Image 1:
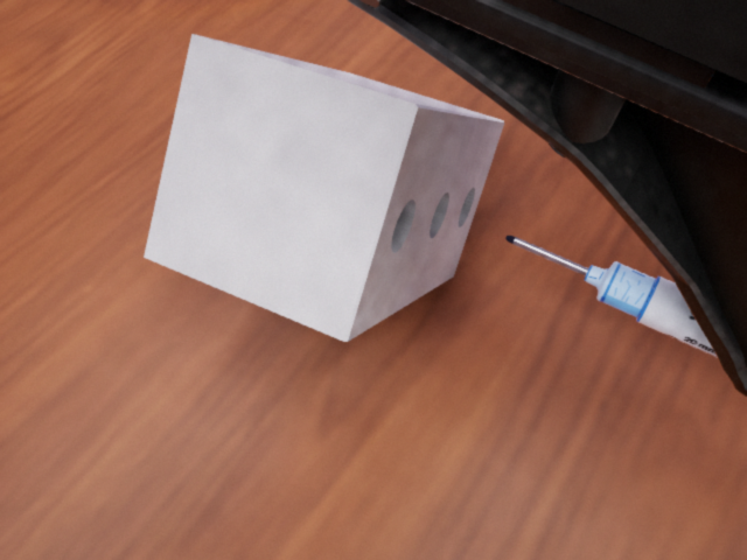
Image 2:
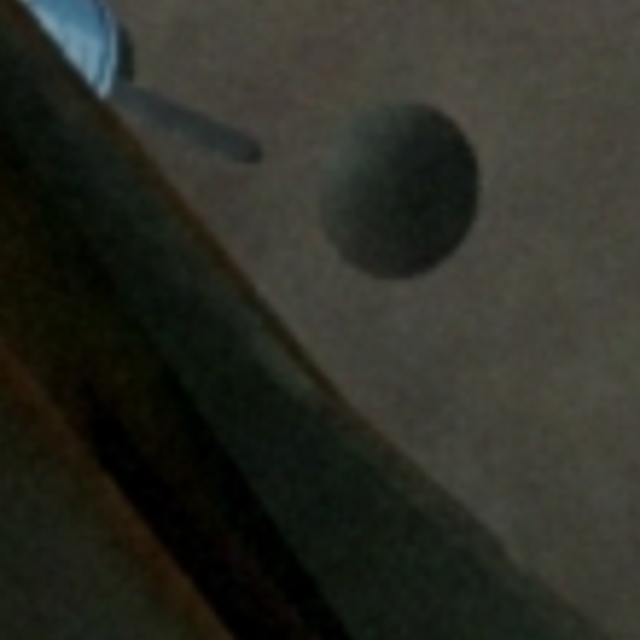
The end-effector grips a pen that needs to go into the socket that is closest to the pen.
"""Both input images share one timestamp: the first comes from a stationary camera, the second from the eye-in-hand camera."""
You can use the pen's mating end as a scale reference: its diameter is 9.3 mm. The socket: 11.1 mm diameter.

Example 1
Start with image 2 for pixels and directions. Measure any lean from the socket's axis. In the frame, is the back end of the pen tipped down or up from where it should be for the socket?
up
